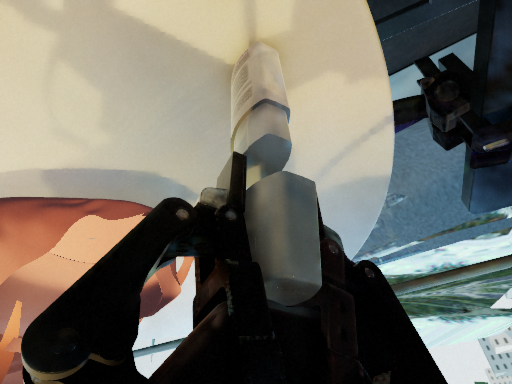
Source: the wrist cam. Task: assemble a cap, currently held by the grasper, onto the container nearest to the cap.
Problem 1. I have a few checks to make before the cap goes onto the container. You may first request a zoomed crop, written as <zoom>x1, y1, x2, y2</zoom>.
<zoom>150, 80, 410, 340</zoom>
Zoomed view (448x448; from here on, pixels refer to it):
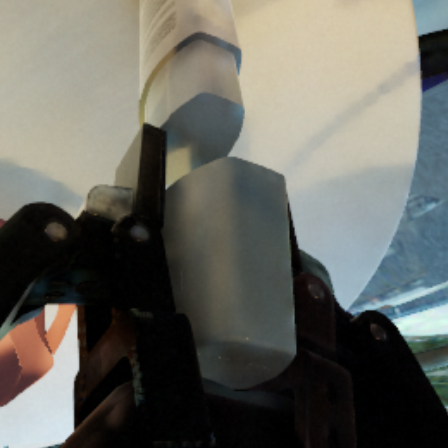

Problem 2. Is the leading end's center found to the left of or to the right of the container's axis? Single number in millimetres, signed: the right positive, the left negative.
4.3

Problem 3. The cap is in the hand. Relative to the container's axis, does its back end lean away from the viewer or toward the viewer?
Away

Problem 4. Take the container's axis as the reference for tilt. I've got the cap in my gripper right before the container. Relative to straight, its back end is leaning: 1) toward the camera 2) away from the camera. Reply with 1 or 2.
2

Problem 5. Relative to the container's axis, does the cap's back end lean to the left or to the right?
Left

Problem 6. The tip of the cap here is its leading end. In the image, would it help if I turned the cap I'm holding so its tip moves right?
No

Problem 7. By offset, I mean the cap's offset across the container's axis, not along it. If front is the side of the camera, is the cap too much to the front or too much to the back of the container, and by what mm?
Too much to the front, 2.8 mm.

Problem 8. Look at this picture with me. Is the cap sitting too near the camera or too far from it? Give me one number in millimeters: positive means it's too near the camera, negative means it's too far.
+2.8 mm

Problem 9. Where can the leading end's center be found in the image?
(211, 208)

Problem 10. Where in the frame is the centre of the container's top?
(191, 145)

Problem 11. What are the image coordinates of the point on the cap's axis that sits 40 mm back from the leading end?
(208, 359)

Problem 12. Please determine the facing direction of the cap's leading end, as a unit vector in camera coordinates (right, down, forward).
[0.05, -0.83, 0.56]

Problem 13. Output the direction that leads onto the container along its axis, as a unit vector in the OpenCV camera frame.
[-0.04, -0.75, 0.66]

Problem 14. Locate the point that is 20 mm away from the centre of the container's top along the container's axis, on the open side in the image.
(195, 194)

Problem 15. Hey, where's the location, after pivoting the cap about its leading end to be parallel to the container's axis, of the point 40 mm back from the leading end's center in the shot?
(225, 351)

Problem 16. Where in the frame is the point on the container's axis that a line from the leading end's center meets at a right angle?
(196, 216)

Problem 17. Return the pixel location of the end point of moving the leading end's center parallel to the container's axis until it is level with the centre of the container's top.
(204, 137)

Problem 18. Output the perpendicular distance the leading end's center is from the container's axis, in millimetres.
5.1 mm
